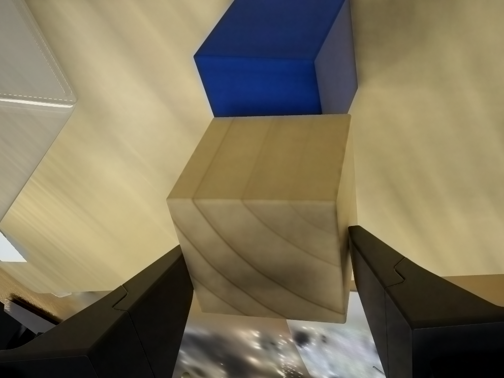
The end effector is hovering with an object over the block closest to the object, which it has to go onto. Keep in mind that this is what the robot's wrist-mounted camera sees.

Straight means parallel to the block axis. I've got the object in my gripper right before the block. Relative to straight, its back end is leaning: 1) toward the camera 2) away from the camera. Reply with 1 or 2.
1

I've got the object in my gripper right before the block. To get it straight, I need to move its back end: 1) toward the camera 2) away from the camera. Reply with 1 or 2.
2

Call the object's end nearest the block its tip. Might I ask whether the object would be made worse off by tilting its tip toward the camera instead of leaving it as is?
No

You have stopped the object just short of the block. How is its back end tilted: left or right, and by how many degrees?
Right, 3°

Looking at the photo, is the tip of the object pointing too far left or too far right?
It's pointing too far left.

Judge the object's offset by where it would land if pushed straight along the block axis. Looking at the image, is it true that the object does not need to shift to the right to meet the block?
Yes
